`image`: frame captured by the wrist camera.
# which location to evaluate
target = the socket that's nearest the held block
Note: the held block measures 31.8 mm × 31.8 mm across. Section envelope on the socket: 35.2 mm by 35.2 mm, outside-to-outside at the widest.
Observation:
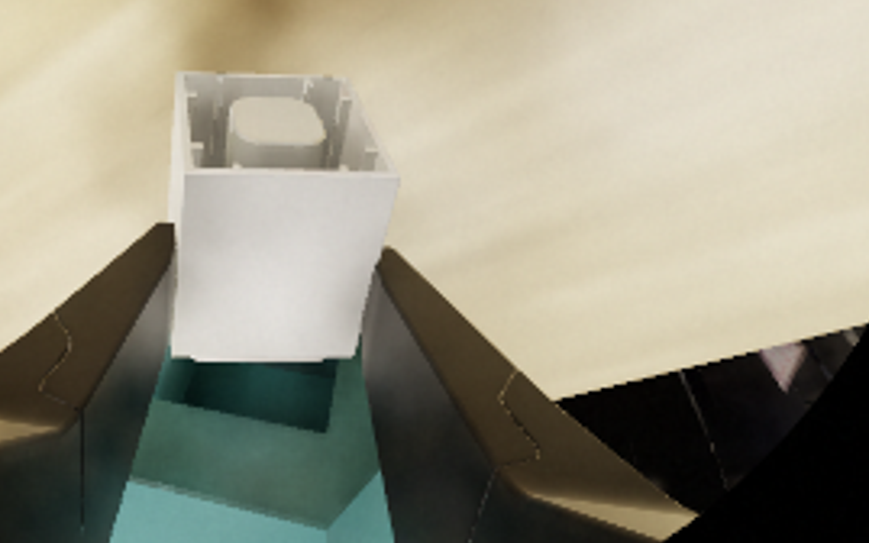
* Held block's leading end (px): (249, 308)
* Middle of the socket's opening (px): (249, 342)
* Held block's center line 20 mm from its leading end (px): (260, 228)
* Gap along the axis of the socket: 8.9 mm
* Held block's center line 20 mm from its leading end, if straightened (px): (244, 224)
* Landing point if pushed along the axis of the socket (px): (251, 341)
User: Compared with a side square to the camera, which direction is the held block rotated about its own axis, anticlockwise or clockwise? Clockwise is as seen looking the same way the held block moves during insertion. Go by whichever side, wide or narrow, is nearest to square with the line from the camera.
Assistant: Anticlockwise
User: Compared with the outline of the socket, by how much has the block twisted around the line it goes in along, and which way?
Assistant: Anticlockwise, 20°.
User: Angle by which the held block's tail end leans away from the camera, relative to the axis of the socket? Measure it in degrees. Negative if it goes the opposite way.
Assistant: -3
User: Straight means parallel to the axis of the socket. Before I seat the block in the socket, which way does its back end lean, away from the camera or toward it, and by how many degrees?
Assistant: Toward the camera, by 3 degrees.
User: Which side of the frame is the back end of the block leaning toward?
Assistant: Right
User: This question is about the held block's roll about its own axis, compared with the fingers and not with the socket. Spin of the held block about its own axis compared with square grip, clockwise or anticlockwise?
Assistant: Anticlockwise
